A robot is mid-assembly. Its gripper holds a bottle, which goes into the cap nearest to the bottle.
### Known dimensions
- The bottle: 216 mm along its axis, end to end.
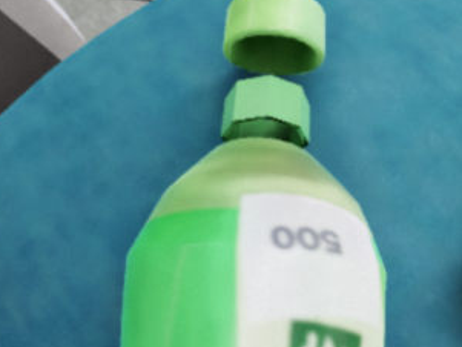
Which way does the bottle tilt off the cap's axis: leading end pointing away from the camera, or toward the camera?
away
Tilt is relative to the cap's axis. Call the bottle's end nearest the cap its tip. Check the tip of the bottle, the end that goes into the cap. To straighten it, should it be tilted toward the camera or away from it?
Toward the camera
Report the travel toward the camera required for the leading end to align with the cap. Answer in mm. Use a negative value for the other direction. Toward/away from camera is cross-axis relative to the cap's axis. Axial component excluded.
6
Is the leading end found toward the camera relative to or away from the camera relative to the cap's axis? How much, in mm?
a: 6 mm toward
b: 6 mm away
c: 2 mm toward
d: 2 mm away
b
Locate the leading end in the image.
[267, 100]
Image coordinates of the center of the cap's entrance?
[273, 56]
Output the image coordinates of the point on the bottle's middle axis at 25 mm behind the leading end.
[262, 172]
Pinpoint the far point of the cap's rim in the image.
[271, 74]
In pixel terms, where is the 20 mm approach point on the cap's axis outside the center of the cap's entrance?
[268, 116]
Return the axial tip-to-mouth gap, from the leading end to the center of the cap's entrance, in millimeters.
13
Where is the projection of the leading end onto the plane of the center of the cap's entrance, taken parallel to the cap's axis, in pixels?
[270, 64]
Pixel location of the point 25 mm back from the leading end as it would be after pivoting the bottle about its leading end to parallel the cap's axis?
[260, 179]
